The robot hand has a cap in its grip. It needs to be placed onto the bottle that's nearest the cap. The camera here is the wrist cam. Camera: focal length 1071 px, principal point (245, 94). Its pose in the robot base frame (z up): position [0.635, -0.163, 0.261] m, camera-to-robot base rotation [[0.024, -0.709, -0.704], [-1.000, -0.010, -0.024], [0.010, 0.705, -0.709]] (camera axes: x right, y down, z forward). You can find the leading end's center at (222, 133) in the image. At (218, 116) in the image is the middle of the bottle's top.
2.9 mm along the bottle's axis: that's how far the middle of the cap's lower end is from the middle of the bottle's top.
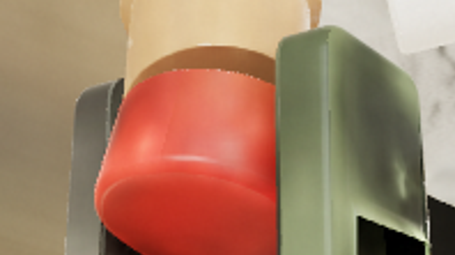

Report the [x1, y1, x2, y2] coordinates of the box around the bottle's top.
[123, 45, 313, 177]

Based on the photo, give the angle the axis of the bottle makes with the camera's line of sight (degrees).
46°

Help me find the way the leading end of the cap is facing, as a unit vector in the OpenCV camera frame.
[0.13, -0.81, 0.57]

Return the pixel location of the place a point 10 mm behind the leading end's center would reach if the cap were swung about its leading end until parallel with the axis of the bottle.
(221, 200)

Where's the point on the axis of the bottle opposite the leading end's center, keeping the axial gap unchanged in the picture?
(217, 133)

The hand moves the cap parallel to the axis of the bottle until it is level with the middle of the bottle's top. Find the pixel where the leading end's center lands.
(222, 115)

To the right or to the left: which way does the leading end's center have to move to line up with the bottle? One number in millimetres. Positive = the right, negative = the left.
-0.5

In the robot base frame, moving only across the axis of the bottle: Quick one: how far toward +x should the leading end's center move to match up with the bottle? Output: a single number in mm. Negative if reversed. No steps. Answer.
0.0

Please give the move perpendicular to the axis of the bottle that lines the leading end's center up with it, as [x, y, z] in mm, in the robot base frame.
[0.0, 0.5, 0.0]

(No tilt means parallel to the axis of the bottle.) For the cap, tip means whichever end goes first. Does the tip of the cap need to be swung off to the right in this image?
No.

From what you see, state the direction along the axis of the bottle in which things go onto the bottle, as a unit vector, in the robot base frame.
[0.00, 0.00, -1.00]

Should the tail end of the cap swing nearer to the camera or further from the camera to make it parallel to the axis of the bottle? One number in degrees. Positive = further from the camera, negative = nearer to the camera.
-10
